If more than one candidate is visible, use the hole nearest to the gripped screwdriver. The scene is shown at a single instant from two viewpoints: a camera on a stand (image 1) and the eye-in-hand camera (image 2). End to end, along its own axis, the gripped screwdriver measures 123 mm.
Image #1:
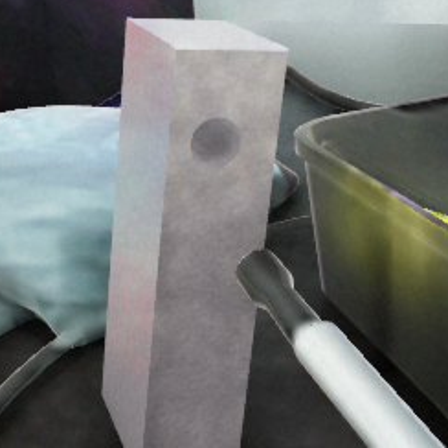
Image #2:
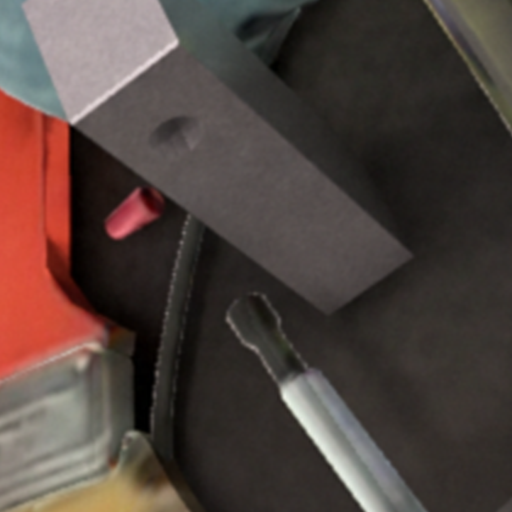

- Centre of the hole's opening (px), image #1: (216,143)
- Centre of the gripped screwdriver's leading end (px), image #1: (253,265)
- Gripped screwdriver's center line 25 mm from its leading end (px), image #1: (373,408)
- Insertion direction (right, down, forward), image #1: [-0.32, -0.28, 0.91]
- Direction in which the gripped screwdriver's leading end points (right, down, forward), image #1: [-0.42, -0.46, 0.78]
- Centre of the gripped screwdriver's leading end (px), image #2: (242,304)
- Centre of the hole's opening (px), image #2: (175,137)
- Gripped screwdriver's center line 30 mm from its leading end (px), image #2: (369,473)
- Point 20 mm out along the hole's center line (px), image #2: (222,238)
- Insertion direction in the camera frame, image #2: [-0.35, -0.70, 0.62]
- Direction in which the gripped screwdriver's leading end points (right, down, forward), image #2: [-0.55, -0.69, 0.48]
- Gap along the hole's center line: 25.0 mm
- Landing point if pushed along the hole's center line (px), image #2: (184,178)
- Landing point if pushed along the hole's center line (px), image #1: (187,194)
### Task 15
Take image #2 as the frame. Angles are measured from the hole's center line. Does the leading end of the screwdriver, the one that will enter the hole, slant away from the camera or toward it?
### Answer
toward
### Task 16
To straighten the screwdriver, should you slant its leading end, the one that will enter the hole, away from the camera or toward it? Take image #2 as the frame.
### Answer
away
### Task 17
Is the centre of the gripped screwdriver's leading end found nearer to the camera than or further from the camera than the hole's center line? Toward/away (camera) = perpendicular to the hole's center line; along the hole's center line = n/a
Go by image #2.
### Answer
Further
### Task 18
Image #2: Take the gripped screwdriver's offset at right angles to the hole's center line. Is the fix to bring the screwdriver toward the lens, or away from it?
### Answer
Toward the lens, 9.3 mm.
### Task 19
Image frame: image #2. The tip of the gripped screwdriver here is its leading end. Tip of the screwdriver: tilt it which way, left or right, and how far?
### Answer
11° to the right
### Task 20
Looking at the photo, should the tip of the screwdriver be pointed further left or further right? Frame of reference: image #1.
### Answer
It should be pointed further right.
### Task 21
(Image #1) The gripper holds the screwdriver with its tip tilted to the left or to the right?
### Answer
The tip is tilted to the left.
